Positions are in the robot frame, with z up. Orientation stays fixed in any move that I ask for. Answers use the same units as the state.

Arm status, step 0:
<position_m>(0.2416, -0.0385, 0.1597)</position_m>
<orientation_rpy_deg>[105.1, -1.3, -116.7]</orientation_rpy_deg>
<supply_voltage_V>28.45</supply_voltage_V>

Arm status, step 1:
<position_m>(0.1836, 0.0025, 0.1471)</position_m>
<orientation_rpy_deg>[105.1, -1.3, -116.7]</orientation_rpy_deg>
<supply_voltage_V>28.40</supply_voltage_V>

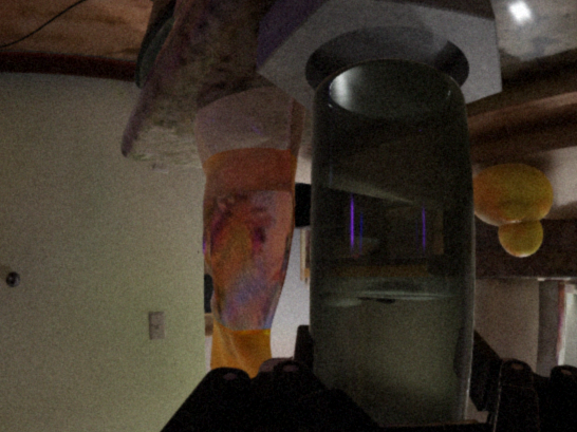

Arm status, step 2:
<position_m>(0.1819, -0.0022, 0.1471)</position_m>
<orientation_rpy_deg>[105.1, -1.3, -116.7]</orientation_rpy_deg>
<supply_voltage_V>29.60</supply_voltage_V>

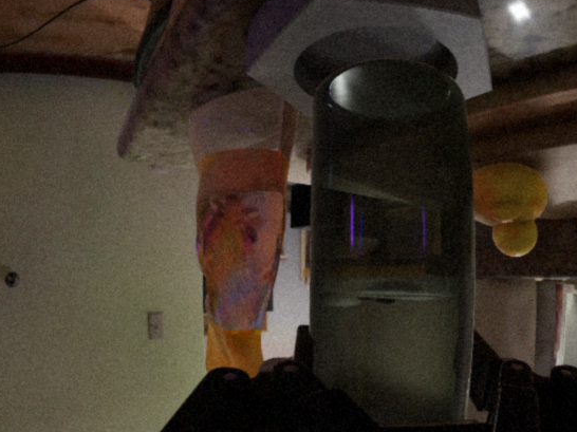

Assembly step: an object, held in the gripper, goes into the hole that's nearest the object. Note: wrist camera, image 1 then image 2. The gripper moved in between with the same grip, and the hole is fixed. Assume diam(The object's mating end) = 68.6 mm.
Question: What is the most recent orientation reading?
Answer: [105.1, -1.3, -116.7]

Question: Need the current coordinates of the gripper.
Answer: (0.1819, -0.0022, 0.1471)

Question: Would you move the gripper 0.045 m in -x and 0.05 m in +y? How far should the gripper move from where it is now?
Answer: (-0.0450, 0.0500, 0.0000)
